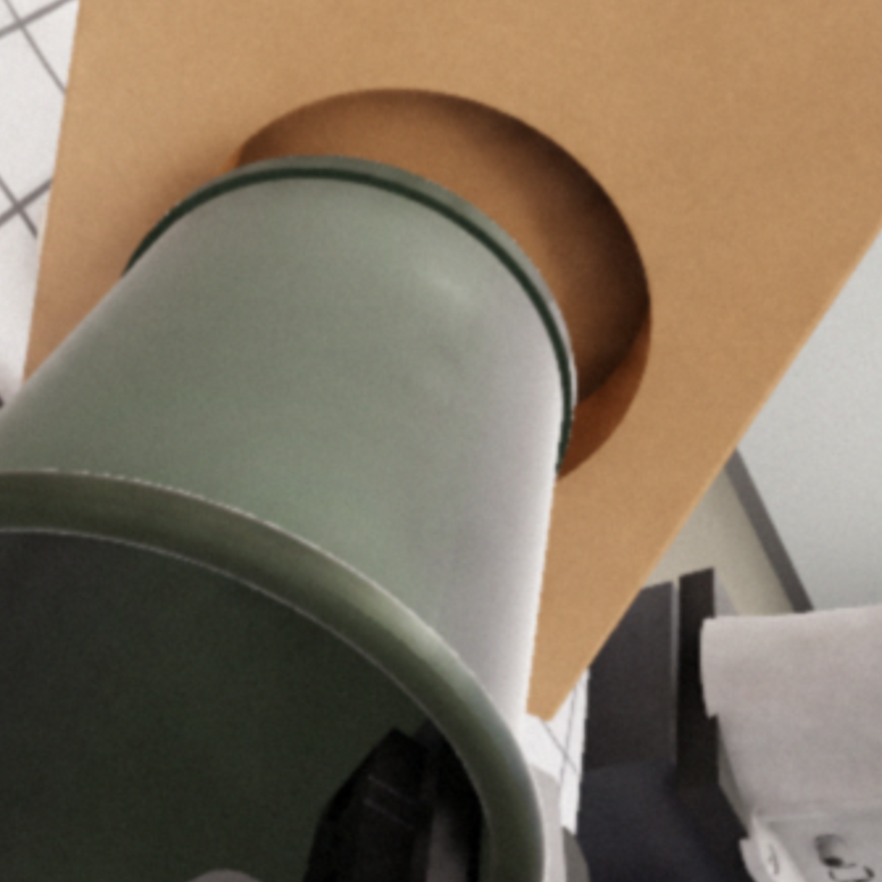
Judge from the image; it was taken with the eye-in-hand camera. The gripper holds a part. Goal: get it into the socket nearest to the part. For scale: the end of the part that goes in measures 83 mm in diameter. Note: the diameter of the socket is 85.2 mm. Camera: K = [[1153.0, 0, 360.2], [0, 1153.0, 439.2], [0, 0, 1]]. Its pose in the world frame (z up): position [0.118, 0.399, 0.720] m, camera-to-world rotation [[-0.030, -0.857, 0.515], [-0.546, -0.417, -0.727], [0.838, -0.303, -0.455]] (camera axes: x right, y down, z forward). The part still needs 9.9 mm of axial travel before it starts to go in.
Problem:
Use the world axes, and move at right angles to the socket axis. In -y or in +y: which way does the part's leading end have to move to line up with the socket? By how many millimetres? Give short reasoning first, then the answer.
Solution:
Move right ≈ 7.2 mm, along [-0.36, -0.68, 0.64]
Move away from the camera ≈ -10.1 mm, along [-0.30, -0.57, -0.77]
y: 7.2 × -0.68 + -10.1 × -0.57 = 0.9 mm
Final answer: +y, 0.9 mm

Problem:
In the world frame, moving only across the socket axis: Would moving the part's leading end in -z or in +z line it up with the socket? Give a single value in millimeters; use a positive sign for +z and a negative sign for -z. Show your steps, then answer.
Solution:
Move right ≈ 7.2 mm, along [-0.36, -0.68, 0.64]
Move away from the camera ≈ -10.1 mm, along [-0.30, -0.57, -0.77]
z: 7.2 × 0.64 + -10.1 × -0.77 = 12.4 mm
Final answer: 12.4

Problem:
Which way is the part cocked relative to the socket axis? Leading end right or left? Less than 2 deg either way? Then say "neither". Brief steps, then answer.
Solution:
Leading end at (339, 378)
50 mm back along its center line: (258, 555)
If it were straight, that would be at (256, 560)
The difference has a component of 0.3 px right
At about 6.96 px/mm, that's 0.3 / 6.96 = 0.0 mm
Its back end leans asin(0.0 / 50) = 0° that way
Final answer: neither

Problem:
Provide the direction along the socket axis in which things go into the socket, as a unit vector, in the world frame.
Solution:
[0.89, -0.46, 0.00]

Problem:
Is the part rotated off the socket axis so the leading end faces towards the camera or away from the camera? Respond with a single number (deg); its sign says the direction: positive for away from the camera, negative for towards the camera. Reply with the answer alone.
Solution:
1

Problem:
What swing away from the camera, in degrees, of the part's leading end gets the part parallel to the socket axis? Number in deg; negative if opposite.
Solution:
-1

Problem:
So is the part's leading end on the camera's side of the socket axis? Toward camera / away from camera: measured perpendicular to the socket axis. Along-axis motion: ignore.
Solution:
No

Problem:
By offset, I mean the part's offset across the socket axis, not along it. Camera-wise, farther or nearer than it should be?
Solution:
Farther

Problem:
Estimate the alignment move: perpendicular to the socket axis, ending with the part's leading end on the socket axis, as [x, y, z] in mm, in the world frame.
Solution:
[0.4, 0.8, 12.4]

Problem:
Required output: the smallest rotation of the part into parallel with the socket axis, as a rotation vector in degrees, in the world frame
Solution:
[0, -1, 1]

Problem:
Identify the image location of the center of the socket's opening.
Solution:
(407, 323)

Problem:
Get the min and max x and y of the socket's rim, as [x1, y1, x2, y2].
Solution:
[183, 89, 650, 510]

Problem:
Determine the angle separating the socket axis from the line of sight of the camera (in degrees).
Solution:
31 deg

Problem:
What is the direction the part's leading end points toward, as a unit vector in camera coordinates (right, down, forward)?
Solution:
[0.22, -0.55, 0.81]

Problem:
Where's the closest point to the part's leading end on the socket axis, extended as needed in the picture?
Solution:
(396, 351)

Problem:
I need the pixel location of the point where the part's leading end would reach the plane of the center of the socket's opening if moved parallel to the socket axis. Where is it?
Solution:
(352, 351)
